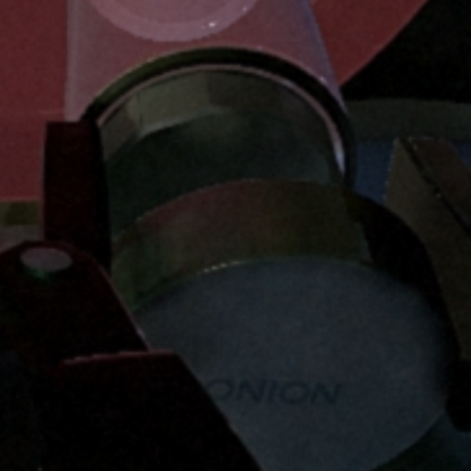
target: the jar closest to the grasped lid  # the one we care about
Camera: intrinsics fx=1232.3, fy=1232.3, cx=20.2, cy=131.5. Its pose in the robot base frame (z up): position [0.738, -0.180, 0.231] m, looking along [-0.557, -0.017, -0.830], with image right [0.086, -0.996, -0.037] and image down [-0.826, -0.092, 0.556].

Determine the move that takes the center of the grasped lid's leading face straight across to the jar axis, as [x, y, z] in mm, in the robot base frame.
[-3.8, 2.1, 0.0]

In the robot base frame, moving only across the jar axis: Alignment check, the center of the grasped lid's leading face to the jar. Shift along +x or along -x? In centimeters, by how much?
-x, 0.4 cm

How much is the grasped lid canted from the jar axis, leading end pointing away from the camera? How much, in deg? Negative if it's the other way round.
-5.4

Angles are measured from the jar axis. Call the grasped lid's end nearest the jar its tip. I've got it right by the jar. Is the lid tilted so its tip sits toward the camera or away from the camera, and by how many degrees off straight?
Tip toward the camera, 5.4°

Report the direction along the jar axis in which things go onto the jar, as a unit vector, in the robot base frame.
[0.00, 0.00, -1.00]

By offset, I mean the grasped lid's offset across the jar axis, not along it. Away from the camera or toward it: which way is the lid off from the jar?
toward

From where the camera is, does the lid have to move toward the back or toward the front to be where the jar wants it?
back

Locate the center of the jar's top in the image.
(215, 216)

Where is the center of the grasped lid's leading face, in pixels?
(255, 308)

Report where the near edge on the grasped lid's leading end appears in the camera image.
(235, 179)

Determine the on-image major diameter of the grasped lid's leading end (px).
354 px

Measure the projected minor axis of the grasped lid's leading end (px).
239 px

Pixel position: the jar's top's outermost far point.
(232, 314)

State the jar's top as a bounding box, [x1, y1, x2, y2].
[84, 106, 349, 315]

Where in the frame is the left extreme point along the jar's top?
(85, 236)

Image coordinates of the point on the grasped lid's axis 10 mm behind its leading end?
(267, 371)

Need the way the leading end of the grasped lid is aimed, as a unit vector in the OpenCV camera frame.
[0.01, -0.63, 0.78]

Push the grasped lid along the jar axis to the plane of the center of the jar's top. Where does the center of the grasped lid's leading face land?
(235, 196)
